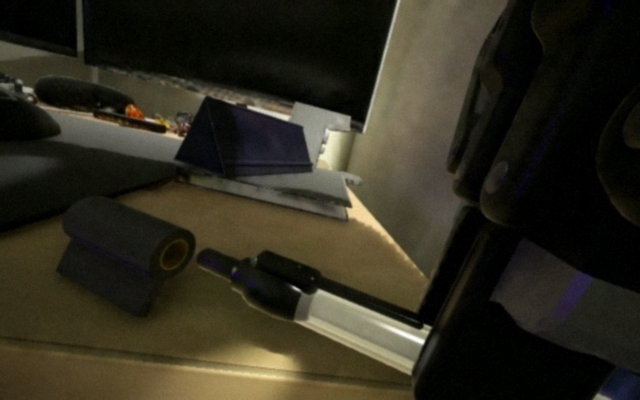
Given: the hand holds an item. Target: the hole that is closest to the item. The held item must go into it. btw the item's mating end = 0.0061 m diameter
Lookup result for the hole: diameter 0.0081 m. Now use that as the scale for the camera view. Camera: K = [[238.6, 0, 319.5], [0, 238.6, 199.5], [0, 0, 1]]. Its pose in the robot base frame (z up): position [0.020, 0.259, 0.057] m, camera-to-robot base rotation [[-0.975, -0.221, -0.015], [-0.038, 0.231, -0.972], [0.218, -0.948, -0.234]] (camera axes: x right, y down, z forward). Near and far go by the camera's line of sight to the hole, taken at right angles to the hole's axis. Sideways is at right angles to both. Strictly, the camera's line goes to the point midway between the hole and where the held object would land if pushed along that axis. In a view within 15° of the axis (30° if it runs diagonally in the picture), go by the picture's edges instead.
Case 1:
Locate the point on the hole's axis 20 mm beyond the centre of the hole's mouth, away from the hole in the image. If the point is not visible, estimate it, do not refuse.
[231, 279]
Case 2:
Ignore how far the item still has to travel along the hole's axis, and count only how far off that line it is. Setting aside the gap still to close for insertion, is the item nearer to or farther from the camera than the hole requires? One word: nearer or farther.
farther
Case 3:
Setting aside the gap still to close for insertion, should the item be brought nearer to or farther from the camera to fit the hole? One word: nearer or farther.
nearer
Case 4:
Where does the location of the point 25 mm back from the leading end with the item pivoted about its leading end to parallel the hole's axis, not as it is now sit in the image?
[277, 287]
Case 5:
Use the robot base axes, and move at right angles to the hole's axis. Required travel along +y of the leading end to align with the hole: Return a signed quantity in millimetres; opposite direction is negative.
2
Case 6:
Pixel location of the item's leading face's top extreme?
[207, 246]
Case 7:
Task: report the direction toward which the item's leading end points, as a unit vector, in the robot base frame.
[0.96, -0.29, 0.00]
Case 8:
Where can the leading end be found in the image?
[201, 255]
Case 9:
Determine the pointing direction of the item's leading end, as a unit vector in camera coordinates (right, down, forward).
[-0.92, -0.28, 0.27]
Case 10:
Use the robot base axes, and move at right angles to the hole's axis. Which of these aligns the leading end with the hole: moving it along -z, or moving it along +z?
-z
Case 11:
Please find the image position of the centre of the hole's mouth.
[174, 254]
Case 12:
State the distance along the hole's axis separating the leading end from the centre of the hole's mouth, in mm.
8 mm
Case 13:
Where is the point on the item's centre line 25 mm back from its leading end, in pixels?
[276, 288]
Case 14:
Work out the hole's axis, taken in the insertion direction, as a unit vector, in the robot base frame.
[0.96, -0.28, 0.00]
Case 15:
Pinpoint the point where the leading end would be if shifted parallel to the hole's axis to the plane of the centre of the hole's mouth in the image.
[181, 247]
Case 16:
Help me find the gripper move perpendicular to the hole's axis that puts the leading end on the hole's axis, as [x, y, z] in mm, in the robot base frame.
[0.6, 2.1, -1.5]
